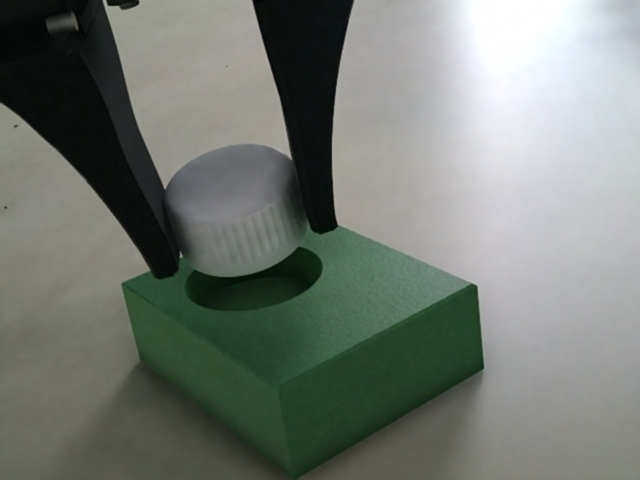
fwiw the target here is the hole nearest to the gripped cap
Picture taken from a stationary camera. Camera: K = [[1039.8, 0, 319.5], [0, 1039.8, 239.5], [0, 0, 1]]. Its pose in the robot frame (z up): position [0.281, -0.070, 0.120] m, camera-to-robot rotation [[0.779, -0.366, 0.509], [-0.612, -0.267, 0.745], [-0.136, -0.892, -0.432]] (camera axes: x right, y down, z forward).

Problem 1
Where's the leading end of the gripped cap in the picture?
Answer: (244, 233)

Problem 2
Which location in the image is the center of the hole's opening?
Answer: (253, 275)

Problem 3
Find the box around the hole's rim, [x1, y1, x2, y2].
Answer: [184, 243, 322, 311]

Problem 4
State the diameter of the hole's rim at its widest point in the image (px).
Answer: 140 px

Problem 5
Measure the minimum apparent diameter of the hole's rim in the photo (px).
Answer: 63 px

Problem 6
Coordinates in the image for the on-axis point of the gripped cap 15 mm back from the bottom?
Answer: (231, 189)

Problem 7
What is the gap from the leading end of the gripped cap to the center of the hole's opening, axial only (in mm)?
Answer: 9.8 mm

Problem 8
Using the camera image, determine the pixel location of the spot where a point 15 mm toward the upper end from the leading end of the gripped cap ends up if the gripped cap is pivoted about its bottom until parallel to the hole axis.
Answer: (235, 183)

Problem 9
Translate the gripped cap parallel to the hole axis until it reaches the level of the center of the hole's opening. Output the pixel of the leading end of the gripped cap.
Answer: (250, 265)

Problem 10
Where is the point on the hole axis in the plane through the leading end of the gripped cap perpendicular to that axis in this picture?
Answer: (247, 243)

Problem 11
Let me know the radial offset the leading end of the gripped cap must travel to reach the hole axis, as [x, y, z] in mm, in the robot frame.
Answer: [-3.0, -5.8, 0.0]

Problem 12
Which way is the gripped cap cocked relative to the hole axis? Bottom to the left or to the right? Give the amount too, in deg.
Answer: right, 5 deg

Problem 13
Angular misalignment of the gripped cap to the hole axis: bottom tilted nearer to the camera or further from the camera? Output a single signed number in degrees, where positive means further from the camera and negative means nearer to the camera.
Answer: 12

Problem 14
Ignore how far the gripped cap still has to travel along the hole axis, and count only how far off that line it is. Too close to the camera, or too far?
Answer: Too far.

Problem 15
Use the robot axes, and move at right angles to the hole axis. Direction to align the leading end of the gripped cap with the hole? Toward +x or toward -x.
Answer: -x

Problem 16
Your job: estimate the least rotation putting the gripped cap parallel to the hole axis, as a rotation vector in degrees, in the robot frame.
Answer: [-8, 11, 0]

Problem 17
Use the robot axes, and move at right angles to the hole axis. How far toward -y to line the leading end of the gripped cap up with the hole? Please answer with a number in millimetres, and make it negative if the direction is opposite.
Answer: 5.8
